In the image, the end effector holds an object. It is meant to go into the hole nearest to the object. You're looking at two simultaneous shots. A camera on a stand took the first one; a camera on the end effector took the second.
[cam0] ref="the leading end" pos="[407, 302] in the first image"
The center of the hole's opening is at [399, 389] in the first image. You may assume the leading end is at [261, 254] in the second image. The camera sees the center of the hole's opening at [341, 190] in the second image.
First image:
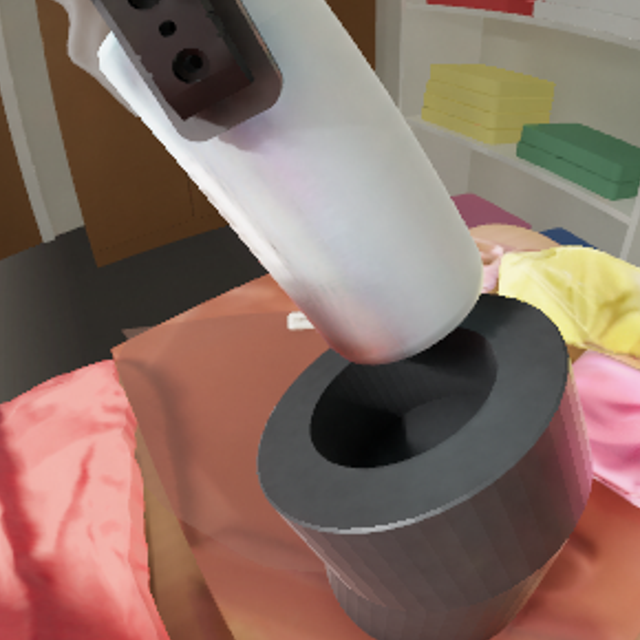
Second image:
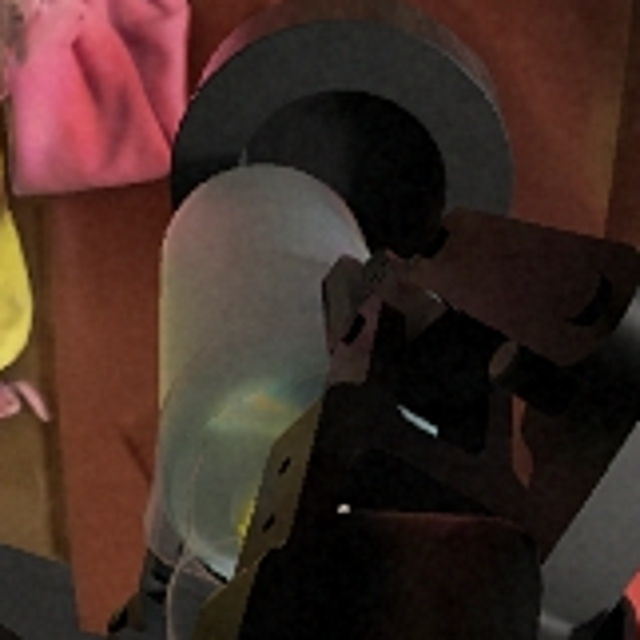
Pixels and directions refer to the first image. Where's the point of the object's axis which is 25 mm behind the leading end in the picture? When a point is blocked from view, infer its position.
[365, 241]
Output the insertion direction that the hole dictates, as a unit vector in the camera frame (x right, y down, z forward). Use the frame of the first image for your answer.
[0.45, 0.69, 0.56]
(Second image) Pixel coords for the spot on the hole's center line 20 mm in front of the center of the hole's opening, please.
[342, 220]
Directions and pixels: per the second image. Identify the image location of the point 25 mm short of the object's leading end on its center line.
[269, 292]
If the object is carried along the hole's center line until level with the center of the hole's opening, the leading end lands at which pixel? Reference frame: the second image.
[264, 234]
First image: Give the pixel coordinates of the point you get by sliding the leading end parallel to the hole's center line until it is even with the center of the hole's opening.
[422, 334]
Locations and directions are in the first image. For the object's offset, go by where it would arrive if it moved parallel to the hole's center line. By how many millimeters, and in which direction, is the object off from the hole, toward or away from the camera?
21 mm away from the camera
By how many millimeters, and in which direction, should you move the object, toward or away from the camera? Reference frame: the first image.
21 mm toward the camera
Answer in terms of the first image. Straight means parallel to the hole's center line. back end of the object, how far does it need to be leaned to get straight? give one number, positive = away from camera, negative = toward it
+8°
